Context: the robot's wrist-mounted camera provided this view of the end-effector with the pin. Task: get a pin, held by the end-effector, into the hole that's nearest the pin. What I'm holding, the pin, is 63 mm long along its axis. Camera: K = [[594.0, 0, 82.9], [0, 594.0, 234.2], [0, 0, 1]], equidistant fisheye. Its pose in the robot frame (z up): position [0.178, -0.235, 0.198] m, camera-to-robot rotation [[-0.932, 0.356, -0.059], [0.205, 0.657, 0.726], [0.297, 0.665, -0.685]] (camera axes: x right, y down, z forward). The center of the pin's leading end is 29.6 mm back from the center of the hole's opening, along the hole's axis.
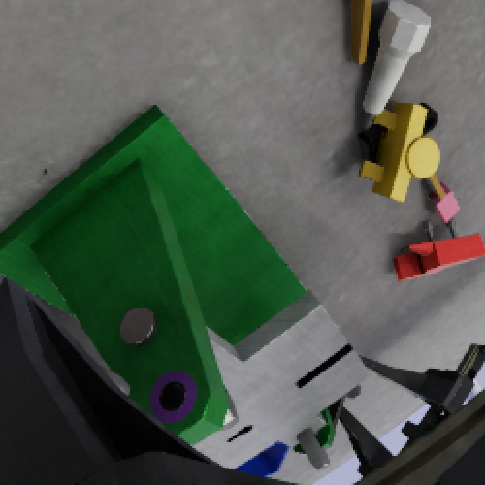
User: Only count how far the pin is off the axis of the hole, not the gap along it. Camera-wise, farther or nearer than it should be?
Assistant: Nearer
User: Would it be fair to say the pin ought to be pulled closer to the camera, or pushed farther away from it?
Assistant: pushed
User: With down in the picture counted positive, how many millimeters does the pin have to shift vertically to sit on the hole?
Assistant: -5 mm
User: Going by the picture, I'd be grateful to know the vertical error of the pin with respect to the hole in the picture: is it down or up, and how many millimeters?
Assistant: Down, 5 mm
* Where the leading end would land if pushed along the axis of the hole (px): [172, 414]
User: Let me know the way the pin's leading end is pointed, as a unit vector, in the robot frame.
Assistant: [-0.49, 0.86, 0.15]
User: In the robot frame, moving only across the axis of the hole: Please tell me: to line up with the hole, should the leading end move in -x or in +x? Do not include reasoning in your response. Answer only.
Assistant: -x
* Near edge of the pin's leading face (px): [129, 396]
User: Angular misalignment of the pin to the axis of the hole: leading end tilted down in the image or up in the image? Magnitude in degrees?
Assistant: Can't tell exactly from this view: probably between 18° up and 18° down. I'd look again from closer, or from another side.
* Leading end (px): [122, 393]
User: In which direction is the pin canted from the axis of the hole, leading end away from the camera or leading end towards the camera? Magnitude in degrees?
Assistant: Unclear from this view: somewhere between 39° towards and 3° towards. A closer look or another angle would help.
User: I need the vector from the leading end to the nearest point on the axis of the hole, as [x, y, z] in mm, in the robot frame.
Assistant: [-2.6, -1.2, -5.4]
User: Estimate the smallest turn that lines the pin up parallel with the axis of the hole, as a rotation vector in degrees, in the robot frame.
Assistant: [-7, -4, -3]
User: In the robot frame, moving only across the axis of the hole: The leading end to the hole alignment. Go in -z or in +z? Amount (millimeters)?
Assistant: 5 mm -z
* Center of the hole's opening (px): [172, 396]
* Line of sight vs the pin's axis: 45°
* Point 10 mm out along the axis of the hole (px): [157, 389]
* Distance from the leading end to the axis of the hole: 6 mm
